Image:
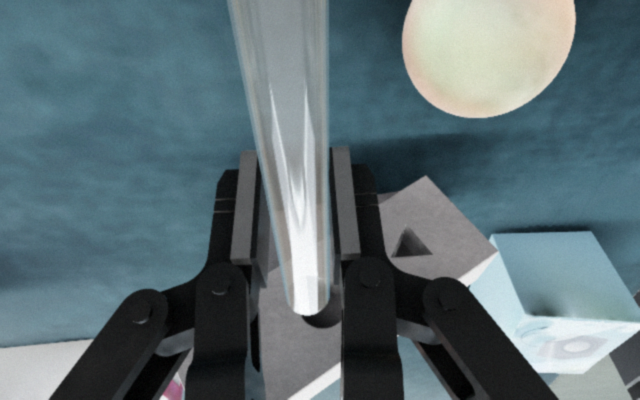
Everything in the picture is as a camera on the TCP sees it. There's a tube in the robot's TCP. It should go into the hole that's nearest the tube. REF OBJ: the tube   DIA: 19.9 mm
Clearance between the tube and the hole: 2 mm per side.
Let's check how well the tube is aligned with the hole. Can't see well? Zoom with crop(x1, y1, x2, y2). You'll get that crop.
crop(220, 200, 410, 390)
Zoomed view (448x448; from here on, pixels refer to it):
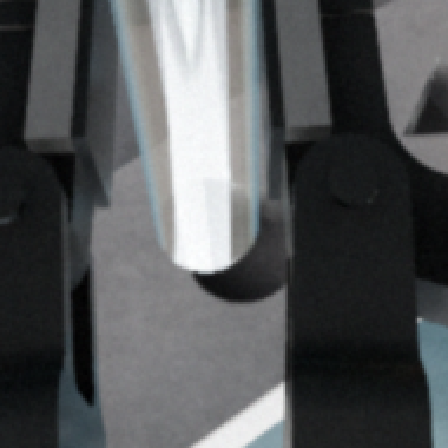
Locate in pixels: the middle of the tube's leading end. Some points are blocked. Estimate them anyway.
(207, 223)
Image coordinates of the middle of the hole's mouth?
(242, 241)
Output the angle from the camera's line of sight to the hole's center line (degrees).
16.3°
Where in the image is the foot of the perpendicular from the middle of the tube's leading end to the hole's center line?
(240, 229)
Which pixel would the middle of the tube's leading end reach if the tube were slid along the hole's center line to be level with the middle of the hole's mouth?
(210, 234)
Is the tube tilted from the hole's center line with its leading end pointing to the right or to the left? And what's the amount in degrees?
left, 4.3°
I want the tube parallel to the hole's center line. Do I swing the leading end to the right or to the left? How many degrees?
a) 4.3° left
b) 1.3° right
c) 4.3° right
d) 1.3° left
c
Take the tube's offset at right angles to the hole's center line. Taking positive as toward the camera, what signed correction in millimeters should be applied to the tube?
+3.0 mm
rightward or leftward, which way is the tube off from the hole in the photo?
leftward
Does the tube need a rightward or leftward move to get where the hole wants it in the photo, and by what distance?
Rightward, 5.8 mm
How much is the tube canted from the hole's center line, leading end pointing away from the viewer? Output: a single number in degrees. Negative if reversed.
-7.2
